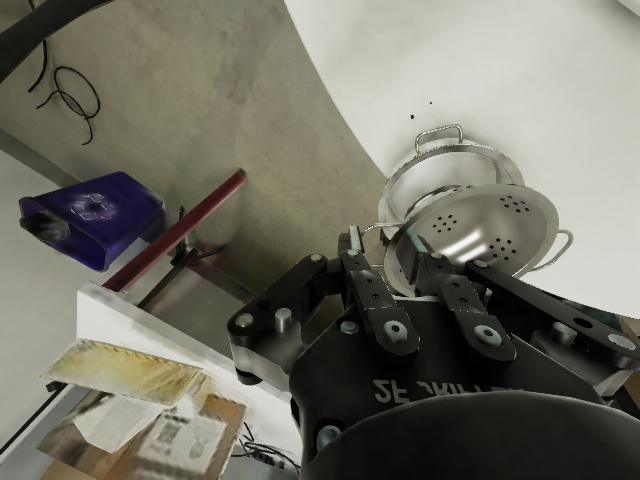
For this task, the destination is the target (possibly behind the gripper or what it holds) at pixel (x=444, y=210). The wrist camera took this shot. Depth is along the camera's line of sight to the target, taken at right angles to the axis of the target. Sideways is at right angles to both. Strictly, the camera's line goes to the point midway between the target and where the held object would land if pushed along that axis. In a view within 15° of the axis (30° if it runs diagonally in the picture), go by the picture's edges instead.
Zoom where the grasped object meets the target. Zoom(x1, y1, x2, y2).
zoom(340, 100, 570, 330)
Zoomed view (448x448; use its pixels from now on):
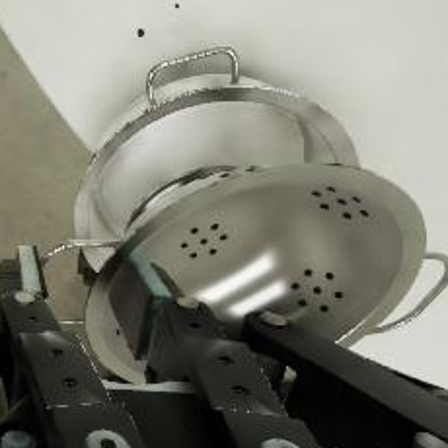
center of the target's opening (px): [204, 215]
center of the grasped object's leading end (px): [197, 230]
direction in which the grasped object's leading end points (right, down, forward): [0.02, -0.65, 0.76]
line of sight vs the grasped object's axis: 43°
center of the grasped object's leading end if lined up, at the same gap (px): [207, 225]
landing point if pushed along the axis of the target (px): [194, 220]

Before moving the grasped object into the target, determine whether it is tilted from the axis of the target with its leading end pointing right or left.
left

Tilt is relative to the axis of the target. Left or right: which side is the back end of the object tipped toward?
Right

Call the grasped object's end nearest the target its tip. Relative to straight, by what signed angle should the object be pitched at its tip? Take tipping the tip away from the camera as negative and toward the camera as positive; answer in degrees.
-8°

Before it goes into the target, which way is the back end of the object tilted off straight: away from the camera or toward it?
The back end is tilted 8° away from the camera.

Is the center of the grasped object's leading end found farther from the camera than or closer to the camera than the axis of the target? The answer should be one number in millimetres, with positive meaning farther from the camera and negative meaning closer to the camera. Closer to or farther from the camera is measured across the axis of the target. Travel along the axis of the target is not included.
1
